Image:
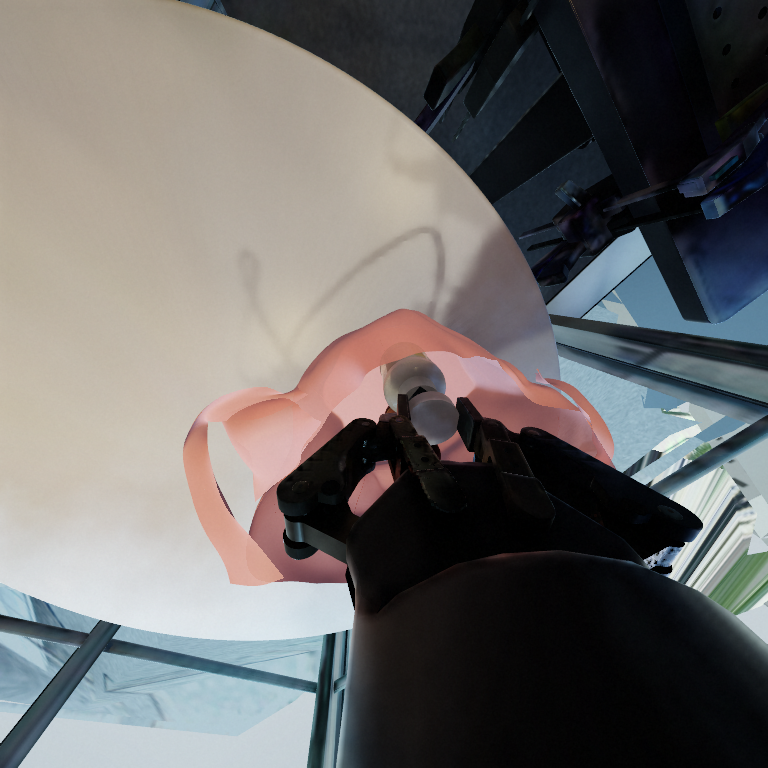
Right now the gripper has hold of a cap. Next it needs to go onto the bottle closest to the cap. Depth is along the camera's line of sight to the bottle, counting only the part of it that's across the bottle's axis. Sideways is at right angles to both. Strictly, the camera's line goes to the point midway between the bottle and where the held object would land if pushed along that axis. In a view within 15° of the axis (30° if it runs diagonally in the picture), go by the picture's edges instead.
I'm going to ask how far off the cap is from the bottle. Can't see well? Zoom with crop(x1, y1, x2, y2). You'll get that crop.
crop(380, 360, 480, 460)
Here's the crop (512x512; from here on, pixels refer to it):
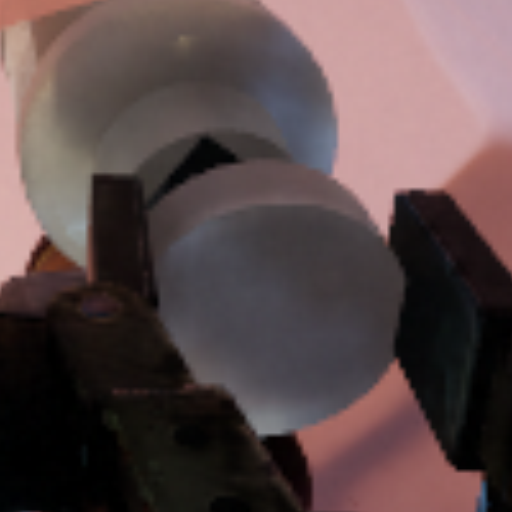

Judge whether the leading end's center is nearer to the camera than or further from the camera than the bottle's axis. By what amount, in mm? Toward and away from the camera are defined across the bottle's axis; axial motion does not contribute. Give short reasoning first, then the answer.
Leading end at (251, 278), bottle at (212, 221)
Gap along the axis ≈ 8.3 mm
Pushed straight on, it lands at (237, 249)
Its miss has a component of 35.5 px further from the camera
Scale that way ≈ 5.58 px/mm
Offset = 35.5 / 5.58 = 6.4 mm
Answer: Further, 6.4 mm

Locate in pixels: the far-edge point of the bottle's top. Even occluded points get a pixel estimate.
(249, 298)

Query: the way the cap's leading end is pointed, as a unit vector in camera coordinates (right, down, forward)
[-0.03, -0.42, 0.91]

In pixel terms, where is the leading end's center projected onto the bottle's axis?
(225, 249)
